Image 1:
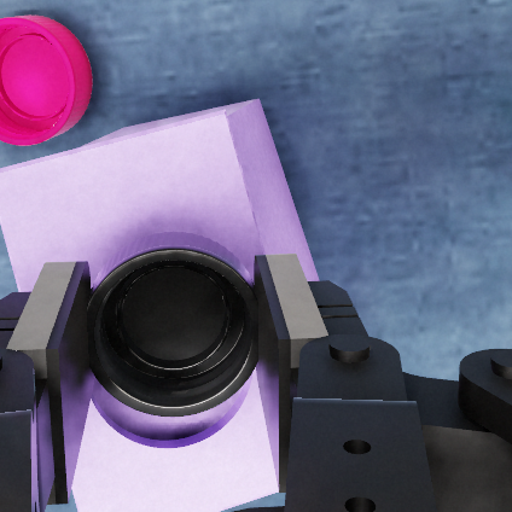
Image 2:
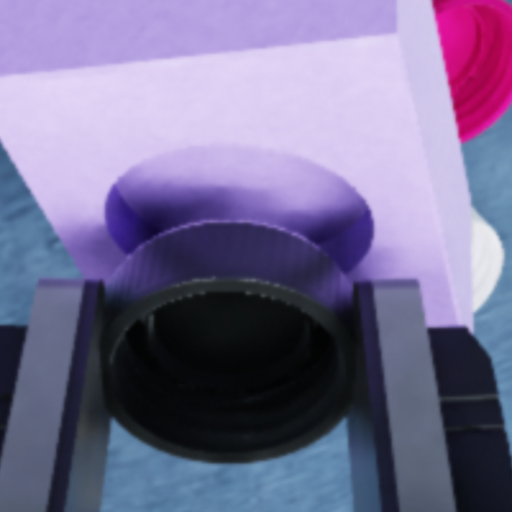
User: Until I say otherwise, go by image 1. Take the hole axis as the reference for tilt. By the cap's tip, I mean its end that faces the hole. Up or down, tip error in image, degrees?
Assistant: Up 17°

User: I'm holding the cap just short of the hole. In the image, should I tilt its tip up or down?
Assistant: Down

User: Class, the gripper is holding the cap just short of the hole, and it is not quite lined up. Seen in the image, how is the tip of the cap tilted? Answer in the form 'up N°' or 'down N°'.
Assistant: up 17°

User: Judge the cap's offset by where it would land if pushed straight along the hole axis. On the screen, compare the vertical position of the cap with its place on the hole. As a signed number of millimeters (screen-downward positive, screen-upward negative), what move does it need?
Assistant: +9.6 mm

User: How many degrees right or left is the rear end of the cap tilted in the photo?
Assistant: 4° left.

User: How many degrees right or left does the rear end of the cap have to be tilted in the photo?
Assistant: 4° right.
